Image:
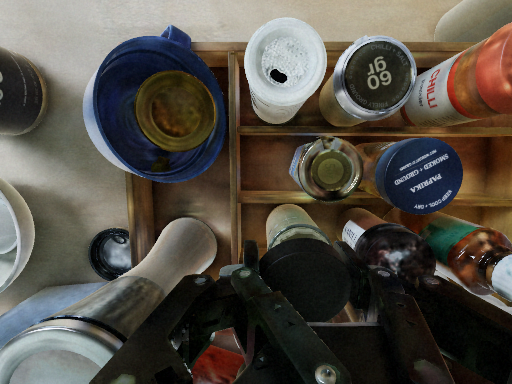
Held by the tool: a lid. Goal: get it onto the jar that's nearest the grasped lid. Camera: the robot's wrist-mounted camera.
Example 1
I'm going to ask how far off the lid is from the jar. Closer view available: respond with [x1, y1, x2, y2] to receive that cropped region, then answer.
[210, 170, 410, 370]
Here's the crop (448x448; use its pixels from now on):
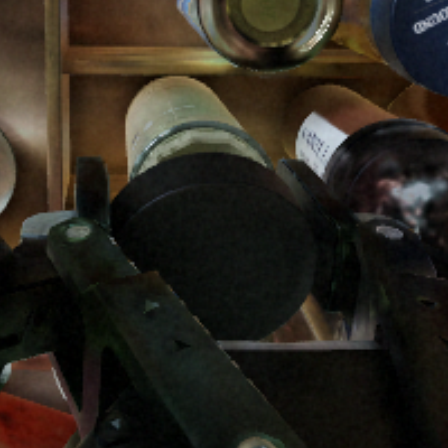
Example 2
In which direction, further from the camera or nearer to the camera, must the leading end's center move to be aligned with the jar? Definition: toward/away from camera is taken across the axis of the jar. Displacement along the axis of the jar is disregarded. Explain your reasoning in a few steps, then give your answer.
Leading end at (200, 240), jar at (207, 205)
Gap along the axis ≈ 37.9 mm
Pushed straight on, it lands at (182, 185)
Its miss has a component of 27.0 px nearer to the camera
Scale that way ≈ 3.15 px/mm
Offset = 27.0 / 3.15 = 8.6 mm
Answer: Further
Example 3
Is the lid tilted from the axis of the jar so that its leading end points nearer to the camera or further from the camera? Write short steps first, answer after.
If it were straight, the lid would be seen about 26° from end-on
It's seen about 41° from end-on
Its rear end leans 41 - 26 = 15° further from the camera, so its leading end points nearer to the camera
Answer: Nearer
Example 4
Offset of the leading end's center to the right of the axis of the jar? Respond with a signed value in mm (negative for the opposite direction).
-4.9
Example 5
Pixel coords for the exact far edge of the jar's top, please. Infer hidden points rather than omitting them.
(230, 270)
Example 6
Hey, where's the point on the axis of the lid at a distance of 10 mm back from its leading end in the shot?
(209, 269)
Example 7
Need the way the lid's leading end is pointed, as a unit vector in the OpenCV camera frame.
[-0.06, -0.37, 0.93]
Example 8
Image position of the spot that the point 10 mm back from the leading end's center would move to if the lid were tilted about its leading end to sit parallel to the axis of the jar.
(206, 259)
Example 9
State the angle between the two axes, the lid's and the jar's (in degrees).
15
